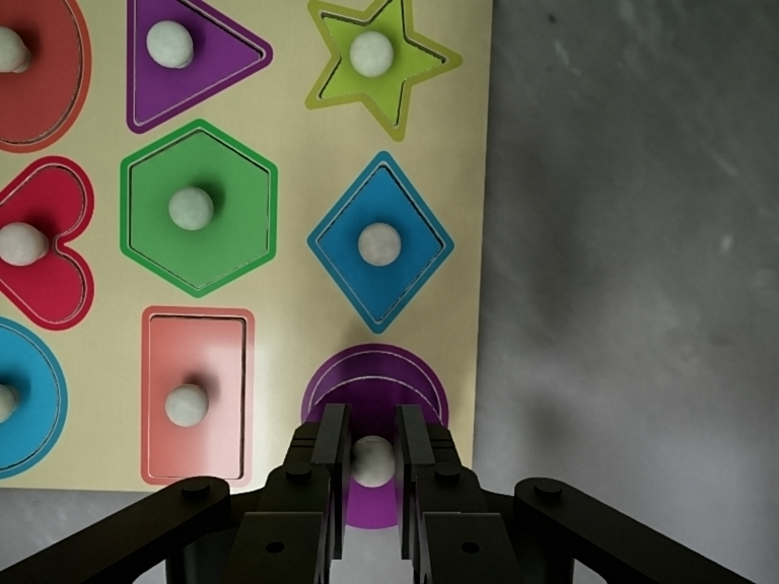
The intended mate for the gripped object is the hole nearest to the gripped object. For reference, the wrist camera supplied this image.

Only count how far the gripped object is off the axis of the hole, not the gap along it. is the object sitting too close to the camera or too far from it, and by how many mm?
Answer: too far from the camera, 2.2 mm
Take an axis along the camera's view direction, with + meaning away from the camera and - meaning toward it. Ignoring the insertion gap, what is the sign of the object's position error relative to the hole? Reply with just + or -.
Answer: +
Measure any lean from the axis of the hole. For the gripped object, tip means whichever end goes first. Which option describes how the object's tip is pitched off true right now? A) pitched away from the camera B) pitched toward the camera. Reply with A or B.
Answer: A
